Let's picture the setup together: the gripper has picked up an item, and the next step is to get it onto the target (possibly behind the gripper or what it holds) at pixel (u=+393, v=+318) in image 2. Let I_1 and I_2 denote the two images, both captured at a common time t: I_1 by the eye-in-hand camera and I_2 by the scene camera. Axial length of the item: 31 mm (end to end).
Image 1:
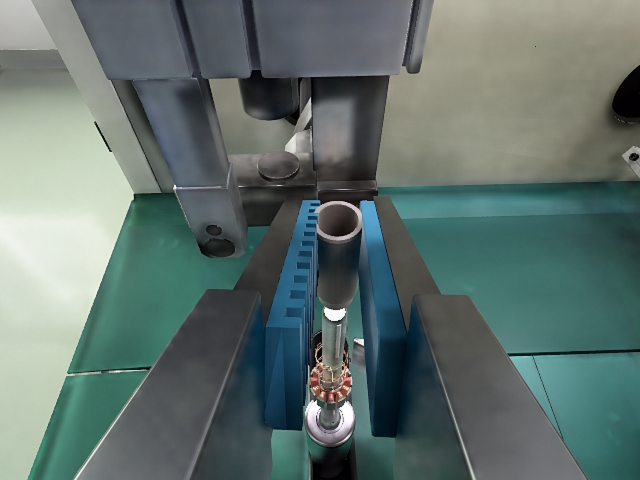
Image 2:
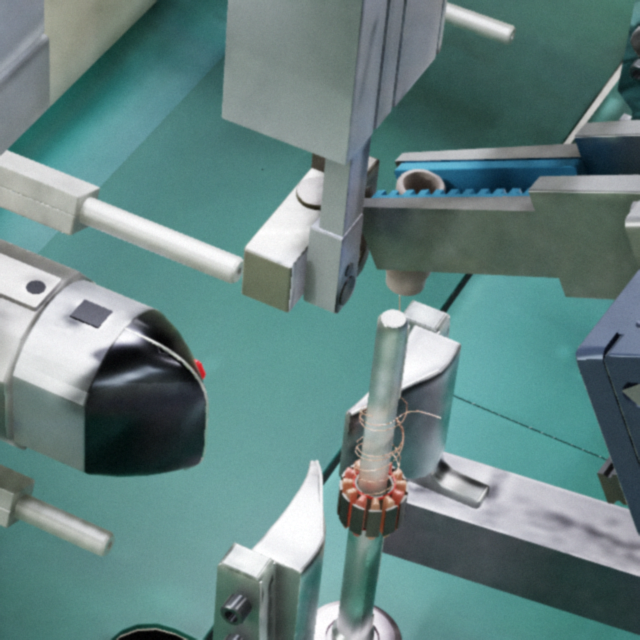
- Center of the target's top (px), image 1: (334, 310)
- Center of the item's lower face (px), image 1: (335, 294)
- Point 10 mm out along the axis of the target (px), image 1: (335, 293)
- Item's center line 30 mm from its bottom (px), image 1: (337, 221)
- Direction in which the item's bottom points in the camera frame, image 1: [0.02, 0.60, 0.80]
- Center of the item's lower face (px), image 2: (405, 282)
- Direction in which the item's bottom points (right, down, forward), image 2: [-0.09, 0.70, 0.71]
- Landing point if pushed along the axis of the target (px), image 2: (400, 321)
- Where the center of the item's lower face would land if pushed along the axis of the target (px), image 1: (334, 316)
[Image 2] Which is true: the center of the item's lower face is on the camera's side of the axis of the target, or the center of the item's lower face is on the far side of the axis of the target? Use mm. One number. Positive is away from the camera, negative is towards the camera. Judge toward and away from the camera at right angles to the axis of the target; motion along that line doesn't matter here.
-0.7
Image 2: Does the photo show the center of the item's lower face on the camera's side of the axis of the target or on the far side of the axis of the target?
Camera's side
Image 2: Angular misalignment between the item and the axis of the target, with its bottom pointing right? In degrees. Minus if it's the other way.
-1
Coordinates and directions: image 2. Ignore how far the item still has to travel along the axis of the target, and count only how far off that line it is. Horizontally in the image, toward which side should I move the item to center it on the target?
The left.
